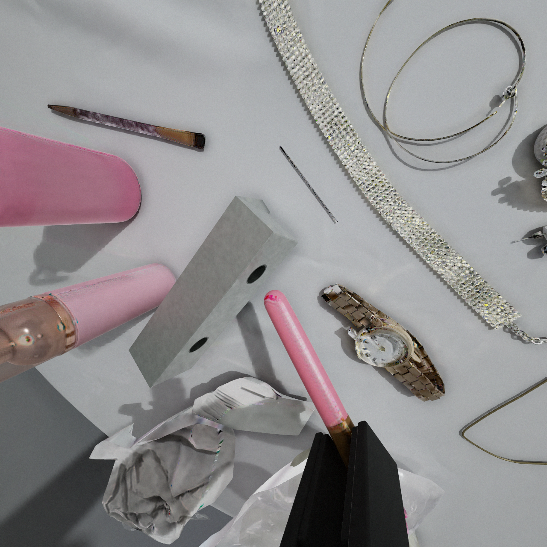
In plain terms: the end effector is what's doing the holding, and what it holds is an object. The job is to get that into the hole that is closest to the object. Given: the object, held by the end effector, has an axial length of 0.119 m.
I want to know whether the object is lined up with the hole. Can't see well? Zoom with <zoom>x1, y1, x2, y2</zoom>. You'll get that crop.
<zoom>210, 220, 350, 360</zoom>
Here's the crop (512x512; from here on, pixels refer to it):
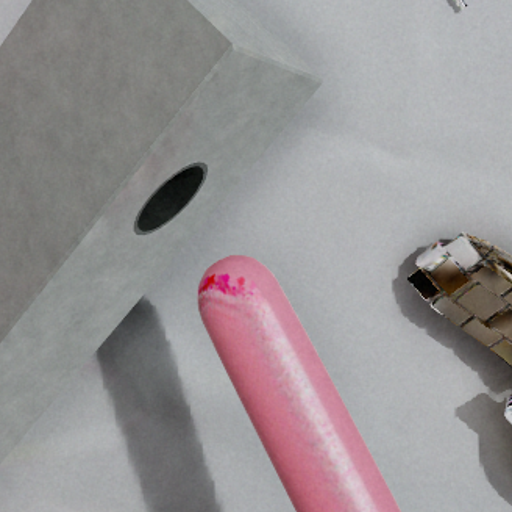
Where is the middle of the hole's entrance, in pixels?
[171, 199]
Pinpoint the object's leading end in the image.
[218, 260]
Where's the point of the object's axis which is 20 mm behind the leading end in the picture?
[282, 381]
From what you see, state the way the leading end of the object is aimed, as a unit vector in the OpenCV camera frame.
[-0.47, -0.85, 0.24]
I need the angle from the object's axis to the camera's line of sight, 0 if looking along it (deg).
79.6
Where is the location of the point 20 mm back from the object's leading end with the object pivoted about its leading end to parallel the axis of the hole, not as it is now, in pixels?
[309, 360]
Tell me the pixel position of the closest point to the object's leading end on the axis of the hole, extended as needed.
[225, 258]
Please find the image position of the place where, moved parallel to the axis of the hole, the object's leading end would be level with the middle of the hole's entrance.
[163, 200]
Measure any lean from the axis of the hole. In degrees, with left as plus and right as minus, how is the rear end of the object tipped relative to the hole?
+14.0°
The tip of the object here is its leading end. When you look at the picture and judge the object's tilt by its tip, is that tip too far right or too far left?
The tip is too far right.
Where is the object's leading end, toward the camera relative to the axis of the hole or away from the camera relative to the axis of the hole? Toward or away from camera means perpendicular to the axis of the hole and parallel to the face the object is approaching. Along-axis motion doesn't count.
toward
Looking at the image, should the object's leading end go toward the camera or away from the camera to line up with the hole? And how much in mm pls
2 mm away
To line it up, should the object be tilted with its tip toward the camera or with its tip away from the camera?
Tilt it 5.6° with its tip away from the camera.
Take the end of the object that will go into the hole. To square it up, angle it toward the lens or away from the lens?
Away from the lens
